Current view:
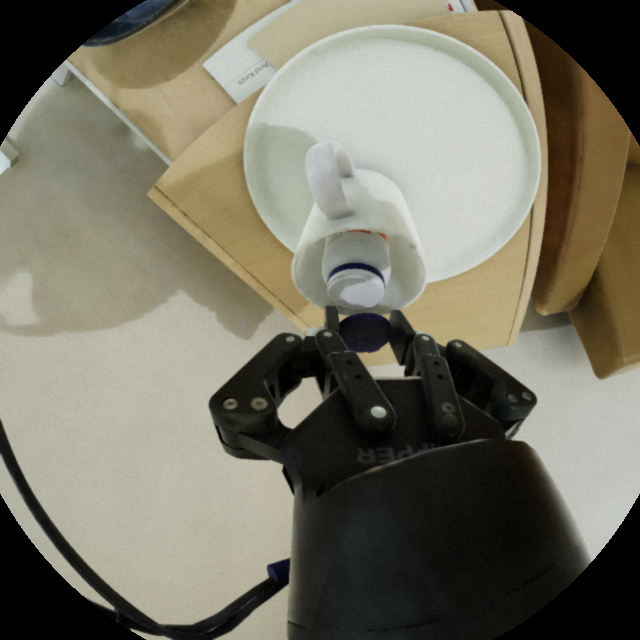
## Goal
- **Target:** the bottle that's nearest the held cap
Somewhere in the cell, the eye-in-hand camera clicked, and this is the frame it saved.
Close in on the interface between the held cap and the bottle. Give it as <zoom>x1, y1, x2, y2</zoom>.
<zoom>310, 270, 420, 380</zoom>
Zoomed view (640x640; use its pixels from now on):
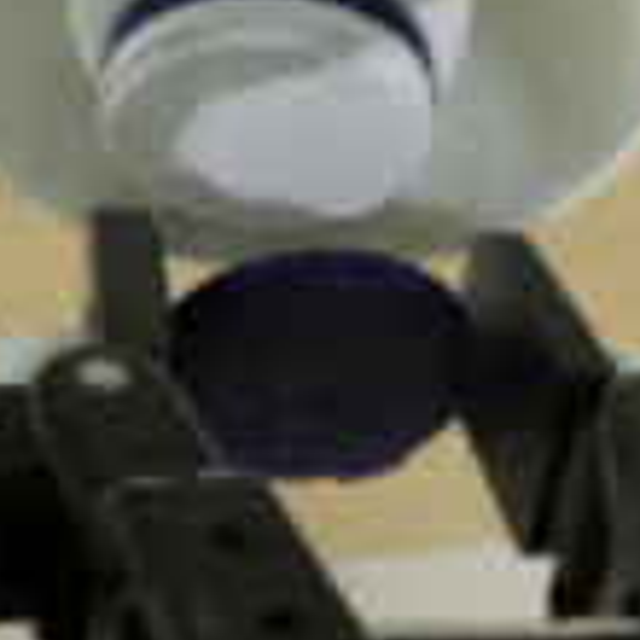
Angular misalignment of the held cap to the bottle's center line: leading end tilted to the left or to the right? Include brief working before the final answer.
Leading end at [311, 363]
10 mm back along its center line: [319, 434]
If it were straight, that would be at [309, 441]
The difference has a component of 9.7 px to the right
At about 8.94 px/mm, that's 9.7 / 8.94 = 1.1 mm
Its tail end leans asin(1.1 / 10) = 6° that way, so its leading end points to the left
Answer: left
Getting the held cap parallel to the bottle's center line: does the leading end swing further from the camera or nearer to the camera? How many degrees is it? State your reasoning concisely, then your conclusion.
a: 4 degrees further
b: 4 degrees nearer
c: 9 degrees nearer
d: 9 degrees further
Leading end at [311, 363]
10 mm back along its center line: [319, 434]
If it were straight, that would be at [309, 441]
The difference has a component of 6.0 px nearer to the camera
At about 3.85 px/mm, that's 6.0 / 3.85 = 1.6 mm
Its tail end leans asin(1.6 / 10) = 9° that way, so its leading end points further from the camera
Answer: c
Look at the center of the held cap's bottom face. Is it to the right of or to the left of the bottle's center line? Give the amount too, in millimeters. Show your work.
Leading end at [311, 363], bottle at [264, 149]
Gap along the axis ≈ 17.6 mm
Pushed straight on, it lands at [314, 234]
Its miss has a component of 52.1 px to the right
Scale that way ≈ 8.57 px/mm
Offset = 52.1 / 8.57 = 6.1 mm
Answer: right, 6.1 mm
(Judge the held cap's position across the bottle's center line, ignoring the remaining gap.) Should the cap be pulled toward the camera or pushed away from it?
pulled
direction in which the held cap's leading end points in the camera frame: [0.02, -0.76, 0.65]
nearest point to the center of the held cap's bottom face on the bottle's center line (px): [258, 284]
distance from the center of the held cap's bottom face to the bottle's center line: 18.2 mm
